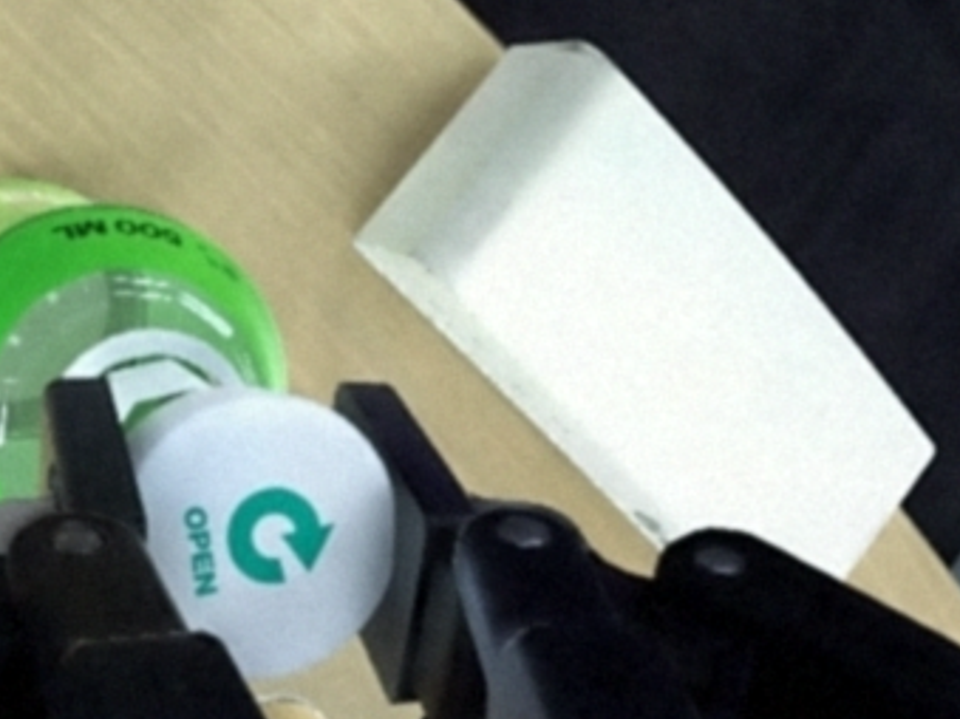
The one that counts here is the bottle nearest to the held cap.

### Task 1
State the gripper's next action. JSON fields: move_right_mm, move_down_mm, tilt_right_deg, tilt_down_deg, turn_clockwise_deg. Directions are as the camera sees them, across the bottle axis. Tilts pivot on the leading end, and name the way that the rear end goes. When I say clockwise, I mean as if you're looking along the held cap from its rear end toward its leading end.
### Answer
{"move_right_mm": 1.9, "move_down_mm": 1.4, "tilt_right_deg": 4, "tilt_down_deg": 9, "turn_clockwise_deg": 0}
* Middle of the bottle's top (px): [178, 467]
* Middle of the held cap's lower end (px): [224, 515]
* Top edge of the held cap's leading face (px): [225, 385]
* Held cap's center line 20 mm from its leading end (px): [262, 536]
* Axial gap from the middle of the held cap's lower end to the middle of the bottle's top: 32 mm
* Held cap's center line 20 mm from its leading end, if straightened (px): [274, 564]
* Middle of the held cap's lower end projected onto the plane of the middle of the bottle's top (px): [165, 457]
